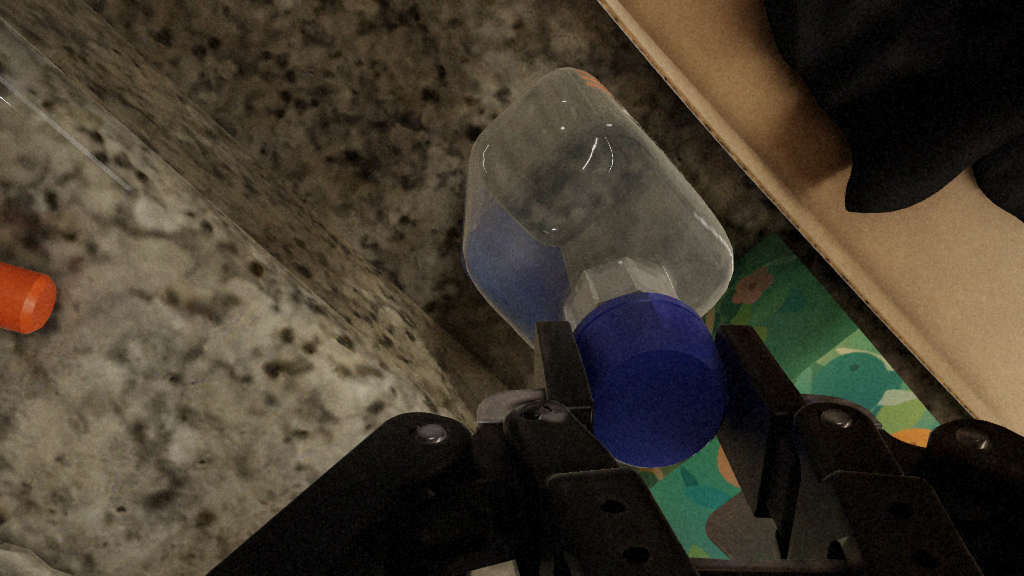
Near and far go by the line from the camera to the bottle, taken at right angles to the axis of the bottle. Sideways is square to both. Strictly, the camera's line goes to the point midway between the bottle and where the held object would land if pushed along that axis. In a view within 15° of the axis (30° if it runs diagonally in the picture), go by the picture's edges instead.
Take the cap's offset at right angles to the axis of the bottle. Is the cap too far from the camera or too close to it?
Too far from the camera, by 3.6 mm.
